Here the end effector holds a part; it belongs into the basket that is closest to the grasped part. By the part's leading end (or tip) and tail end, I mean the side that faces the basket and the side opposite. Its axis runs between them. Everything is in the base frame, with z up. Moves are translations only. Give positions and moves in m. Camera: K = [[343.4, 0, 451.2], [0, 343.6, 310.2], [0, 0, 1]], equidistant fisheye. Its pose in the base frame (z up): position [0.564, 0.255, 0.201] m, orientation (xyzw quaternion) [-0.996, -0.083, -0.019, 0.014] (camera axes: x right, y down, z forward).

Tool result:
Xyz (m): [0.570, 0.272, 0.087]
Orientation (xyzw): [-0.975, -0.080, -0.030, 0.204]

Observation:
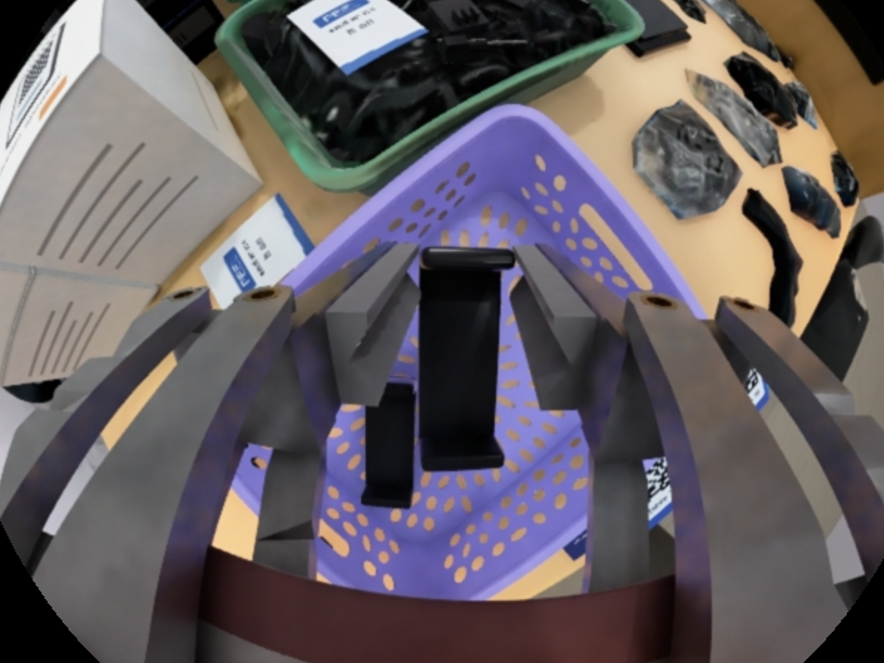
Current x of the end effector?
0.570
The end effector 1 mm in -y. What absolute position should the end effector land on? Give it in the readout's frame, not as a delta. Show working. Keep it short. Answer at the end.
Now at [0.570, 0.272, 0.087]
Move by [0.000, -0.001, 0.000]
x: 0.570 + 0.000 = 0.570
y: 0.272 - 0.001 = 0.271
z: 0.087 + 0.000 = 0.087
Answer: [0.570, 0.271, 0.087]
